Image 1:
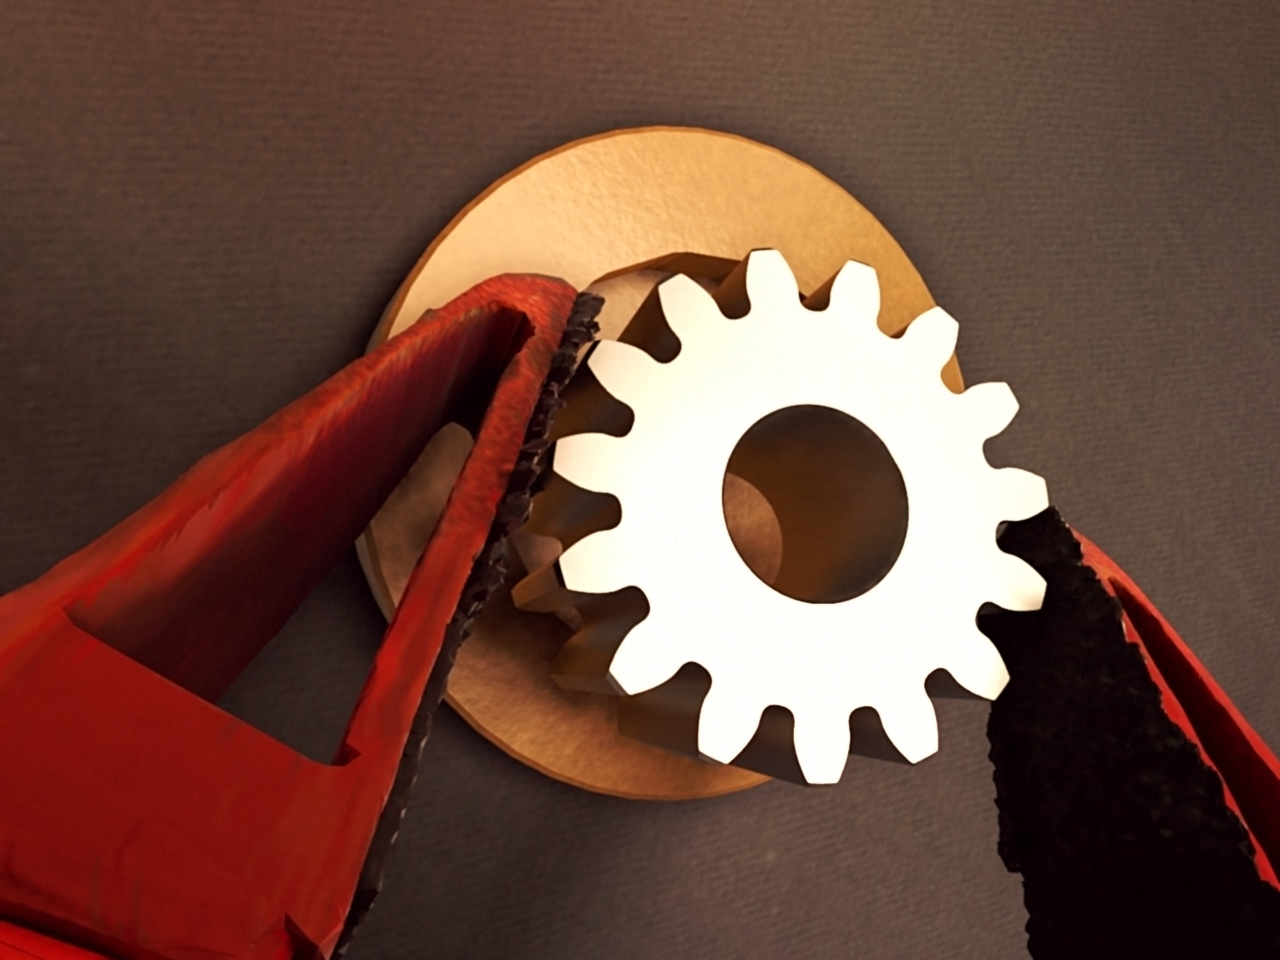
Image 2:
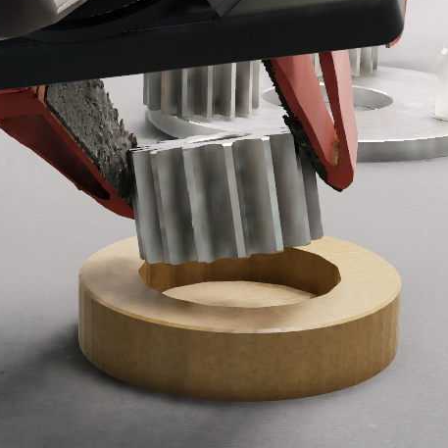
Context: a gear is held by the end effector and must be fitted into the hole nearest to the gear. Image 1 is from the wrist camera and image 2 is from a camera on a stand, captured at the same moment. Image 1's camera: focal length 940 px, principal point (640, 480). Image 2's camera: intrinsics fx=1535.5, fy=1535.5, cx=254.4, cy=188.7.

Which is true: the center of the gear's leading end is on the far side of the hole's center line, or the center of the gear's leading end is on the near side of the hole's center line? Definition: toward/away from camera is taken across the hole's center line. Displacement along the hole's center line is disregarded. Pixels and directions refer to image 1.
near side

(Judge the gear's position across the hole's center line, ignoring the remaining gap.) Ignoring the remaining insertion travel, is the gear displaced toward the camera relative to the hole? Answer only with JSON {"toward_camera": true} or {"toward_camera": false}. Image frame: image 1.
{"toward_camera": true}

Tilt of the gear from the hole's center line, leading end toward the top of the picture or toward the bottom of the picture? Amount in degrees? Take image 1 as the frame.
11° down

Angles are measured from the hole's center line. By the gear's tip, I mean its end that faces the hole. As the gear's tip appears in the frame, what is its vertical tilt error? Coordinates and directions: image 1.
Tip tilted down

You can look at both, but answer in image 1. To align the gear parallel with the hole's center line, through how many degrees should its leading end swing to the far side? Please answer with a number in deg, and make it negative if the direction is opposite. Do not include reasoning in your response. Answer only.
-8

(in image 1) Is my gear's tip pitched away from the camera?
Yes.

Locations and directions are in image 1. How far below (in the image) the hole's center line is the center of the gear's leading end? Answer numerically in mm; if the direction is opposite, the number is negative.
8.3

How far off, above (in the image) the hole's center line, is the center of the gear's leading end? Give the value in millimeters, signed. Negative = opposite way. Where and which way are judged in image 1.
-8.3
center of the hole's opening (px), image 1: (707, 465)
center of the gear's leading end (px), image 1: (712, 543)
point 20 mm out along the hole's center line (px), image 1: (800, 464)
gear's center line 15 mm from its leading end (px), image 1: (767, 521)
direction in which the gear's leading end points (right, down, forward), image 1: [-0.25, 0.19, 0.95]
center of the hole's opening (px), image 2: (240, 272)
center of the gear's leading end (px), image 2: (232, 247)
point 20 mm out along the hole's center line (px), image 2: (242, 190)
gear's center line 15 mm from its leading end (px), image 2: (223, 182)
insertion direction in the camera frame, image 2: [-0.03, 0.96, 0.27]
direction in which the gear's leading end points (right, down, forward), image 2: [0.13, 0.99, 0.10]
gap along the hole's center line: 8.9 mm
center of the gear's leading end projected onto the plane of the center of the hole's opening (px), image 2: (231, 284)
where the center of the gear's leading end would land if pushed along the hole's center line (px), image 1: (676, 537)

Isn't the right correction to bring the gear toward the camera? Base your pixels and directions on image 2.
No

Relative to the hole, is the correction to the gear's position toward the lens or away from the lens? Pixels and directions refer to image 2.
Away from the lens

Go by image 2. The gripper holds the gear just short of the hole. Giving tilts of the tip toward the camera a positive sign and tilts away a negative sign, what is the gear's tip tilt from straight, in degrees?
+10°

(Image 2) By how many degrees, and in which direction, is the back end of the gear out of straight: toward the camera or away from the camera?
10°, away from the camera
